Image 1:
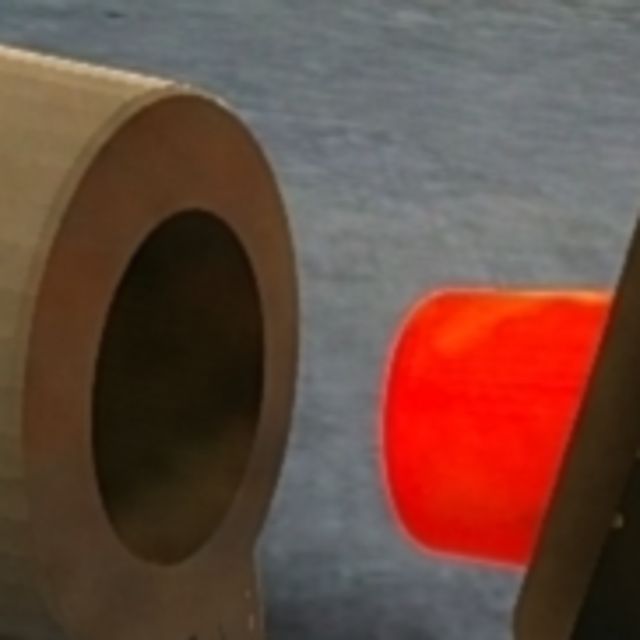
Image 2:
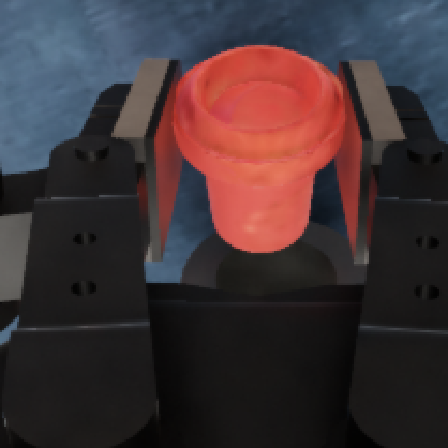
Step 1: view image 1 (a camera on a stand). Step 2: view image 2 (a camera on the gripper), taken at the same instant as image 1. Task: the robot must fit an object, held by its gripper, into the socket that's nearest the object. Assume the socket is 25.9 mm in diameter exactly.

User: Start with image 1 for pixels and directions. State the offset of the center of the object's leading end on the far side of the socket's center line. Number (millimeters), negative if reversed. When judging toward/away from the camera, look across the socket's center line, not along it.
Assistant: 2.7
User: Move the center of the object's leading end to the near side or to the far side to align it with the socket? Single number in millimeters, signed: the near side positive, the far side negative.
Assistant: 2.7
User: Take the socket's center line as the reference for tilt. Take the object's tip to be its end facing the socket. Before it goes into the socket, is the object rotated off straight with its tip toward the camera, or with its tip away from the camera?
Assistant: It's rotated with its tip away from the camera.
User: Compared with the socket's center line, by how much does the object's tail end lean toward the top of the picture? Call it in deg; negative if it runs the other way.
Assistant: 7
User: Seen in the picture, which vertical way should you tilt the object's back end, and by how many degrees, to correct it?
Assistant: Down, 7°
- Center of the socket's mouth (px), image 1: [189, 395]
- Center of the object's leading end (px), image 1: [419, 423]
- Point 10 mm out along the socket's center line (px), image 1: [319, 423]
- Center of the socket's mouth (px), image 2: [276, 277]
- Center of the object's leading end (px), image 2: [260, 220]
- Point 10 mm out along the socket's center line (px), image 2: [276, 243]
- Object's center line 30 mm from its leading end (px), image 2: [259, 110]
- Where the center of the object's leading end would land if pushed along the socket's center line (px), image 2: [261, 278]
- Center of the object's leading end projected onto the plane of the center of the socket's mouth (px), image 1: [209, 377]
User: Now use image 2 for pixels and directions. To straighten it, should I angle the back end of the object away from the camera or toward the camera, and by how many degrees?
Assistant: Away from the camera, 8 degrees
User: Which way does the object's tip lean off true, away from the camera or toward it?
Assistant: Away
